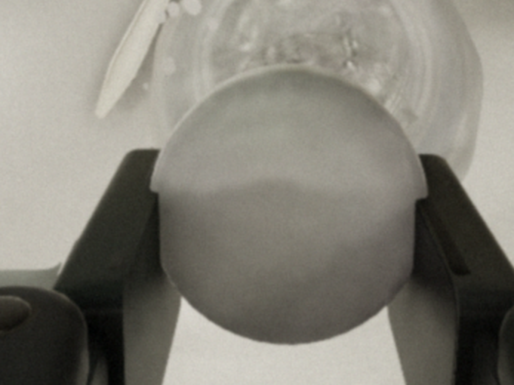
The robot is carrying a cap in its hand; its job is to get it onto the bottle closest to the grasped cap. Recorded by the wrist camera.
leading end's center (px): (289, 186)
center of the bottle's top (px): (320, 137)
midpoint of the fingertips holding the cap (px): (286, 230)
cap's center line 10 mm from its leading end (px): (288, 207)
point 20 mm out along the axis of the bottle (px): (325, 170)
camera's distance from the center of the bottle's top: 9.5 cm
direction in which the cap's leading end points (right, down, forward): [0.00, -0.09, 1.00]
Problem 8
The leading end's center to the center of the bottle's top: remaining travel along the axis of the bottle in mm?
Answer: Can't tell exactly when looking along the axis: probably 0 to 10 mm. A look from the side would help.
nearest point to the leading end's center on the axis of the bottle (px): (321, 140)
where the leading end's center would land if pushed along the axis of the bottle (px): (289, 182)
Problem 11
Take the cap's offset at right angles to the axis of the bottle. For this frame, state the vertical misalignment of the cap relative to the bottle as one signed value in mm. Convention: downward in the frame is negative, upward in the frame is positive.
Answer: -5.6 mm
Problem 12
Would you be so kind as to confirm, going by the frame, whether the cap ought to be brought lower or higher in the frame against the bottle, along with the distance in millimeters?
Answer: Higher, 5.6 mm
